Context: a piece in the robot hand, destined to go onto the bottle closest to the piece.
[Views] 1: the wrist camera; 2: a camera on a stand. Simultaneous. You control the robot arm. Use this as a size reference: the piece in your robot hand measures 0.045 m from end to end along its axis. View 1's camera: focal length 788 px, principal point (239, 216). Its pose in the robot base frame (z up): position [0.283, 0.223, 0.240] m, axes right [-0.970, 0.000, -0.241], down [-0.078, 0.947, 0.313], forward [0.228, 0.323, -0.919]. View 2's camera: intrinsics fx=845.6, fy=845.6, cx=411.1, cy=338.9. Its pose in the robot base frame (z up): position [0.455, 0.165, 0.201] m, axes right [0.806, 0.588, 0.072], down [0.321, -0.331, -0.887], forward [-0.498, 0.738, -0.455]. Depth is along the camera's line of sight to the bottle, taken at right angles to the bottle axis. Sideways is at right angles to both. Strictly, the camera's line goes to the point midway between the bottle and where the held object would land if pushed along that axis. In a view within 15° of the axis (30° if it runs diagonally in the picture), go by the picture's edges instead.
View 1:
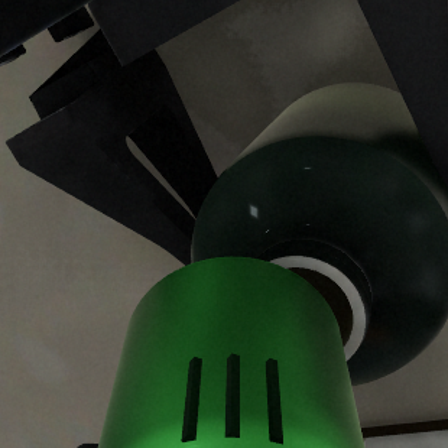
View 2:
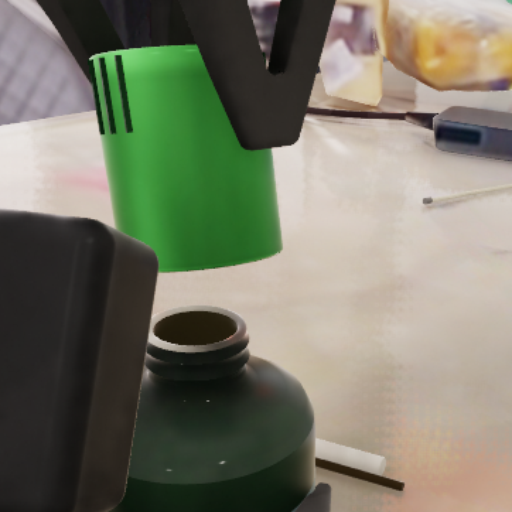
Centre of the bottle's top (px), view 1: (299, 319)
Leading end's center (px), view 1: (233, 352)
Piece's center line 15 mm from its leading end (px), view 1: (232, 407)
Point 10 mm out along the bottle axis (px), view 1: (289, 342)
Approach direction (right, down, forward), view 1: [0.24, -0.31, 0.92]
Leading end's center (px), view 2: (203, 257)
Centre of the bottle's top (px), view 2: (195, 325)
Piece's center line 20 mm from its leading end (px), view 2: (191, 170)
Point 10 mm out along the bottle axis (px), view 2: (193, 288)
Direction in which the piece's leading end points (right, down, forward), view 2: [0.07, 0.96, 0.26]
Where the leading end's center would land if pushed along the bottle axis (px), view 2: (207, 338)
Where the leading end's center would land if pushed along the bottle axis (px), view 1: (260, 300)
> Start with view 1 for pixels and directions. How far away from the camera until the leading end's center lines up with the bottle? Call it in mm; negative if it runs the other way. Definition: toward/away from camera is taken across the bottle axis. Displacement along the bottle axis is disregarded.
0
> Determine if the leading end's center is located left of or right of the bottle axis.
Left
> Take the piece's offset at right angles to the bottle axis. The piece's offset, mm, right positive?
-8 mm
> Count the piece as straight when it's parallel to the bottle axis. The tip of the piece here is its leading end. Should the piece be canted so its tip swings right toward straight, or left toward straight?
Right
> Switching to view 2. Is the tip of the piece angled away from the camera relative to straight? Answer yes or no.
no
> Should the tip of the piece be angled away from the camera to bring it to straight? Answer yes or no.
yes
